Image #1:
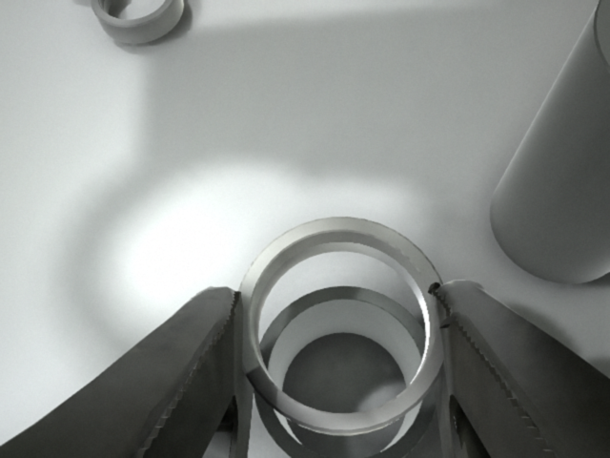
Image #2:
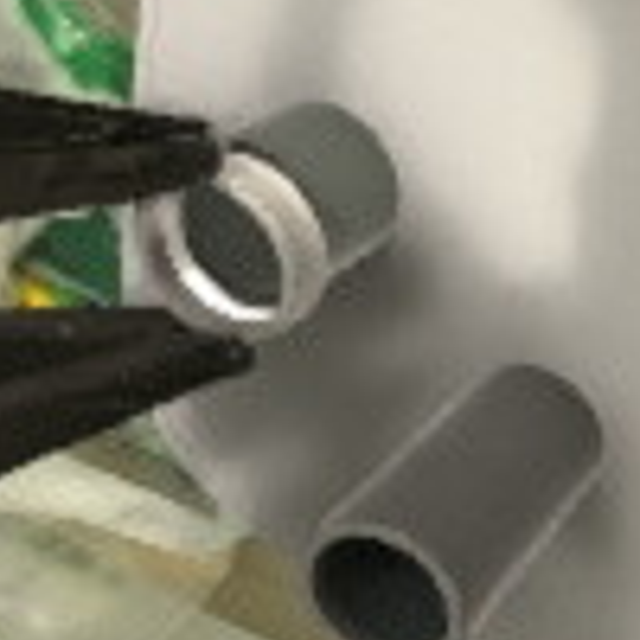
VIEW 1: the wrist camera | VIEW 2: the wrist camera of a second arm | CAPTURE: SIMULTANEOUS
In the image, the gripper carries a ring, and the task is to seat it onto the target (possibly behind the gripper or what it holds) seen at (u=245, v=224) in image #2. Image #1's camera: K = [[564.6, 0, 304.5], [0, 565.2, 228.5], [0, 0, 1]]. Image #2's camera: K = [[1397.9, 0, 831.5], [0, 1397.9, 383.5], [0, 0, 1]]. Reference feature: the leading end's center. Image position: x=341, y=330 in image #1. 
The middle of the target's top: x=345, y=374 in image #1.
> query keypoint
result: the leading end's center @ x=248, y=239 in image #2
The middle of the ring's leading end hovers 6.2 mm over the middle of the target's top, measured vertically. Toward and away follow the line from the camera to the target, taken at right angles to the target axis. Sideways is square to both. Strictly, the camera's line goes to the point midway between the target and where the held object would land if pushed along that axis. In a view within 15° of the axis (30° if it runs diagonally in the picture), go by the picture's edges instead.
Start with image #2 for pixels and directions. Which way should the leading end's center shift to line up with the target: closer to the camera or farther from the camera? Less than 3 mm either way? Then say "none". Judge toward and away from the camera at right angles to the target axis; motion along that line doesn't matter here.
farther
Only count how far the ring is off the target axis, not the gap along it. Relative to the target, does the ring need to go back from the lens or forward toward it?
Back from the lens, 4.4 mm.
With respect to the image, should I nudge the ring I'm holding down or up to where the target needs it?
up
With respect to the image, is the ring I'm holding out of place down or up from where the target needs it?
down
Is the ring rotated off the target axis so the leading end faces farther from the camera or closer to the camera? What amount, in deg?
1 degree closer
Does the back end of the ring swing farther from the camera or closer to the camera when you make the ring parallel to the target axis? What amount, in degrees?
1 degree closer
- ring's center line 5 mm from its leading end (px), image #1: x=341, y=321
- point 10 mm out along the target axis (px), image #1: x=346, y=361
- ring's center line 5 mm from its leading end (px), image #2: x=225, y=251
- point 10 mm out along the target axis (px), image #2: x=202, y=248
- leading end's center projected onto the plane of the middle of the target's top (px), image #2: x=273, y=224
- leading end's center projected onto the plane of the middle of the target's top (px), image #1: x=341, y=340
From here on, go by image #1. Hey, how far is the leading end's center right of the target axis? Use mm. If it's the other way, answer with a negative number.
-0.4
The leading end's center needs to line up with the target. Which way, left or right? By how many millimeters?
0.4 mm right
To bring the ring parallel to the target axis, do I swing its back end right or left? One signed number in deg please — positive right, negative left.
1
